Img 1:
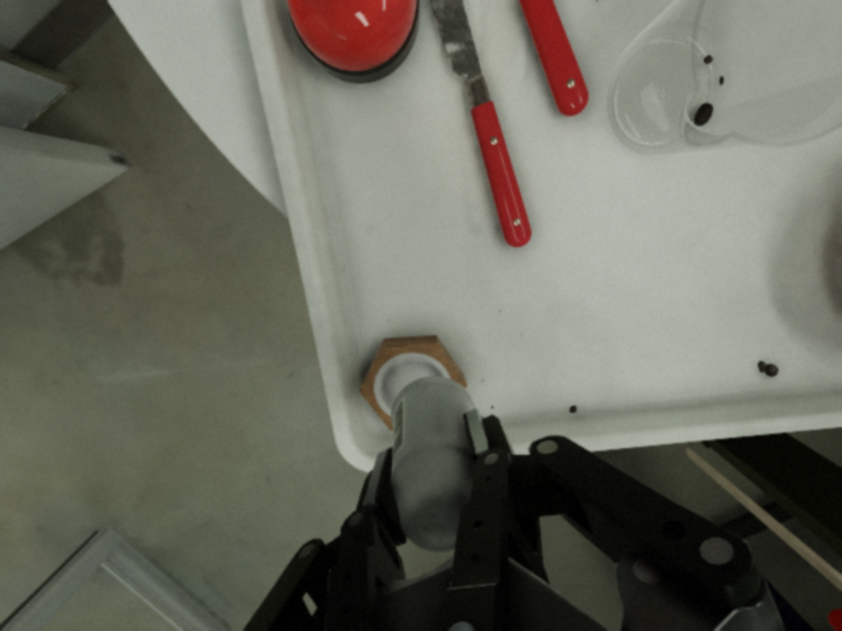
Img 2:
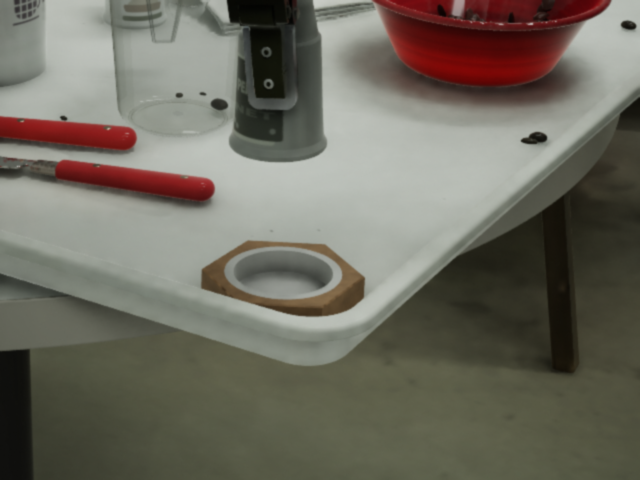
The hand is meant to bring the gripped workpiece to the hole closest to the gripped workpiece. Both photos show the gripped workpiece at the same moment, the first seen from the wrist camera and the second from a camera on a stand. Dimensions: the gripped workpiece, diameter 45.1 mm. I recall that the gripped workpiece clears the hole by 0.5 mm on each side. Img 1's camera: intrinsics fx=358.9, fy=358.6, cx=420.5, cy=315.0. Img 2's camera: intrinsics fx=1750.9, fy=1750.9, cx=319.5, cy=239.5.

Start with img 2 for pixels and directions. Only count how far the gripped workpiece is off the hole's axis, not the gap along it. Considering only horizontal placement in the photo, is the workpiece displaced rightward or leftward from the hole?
It's displaced leftward.
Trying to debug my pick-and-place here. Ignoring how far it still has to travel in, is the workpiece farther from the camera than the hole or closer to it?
Farther
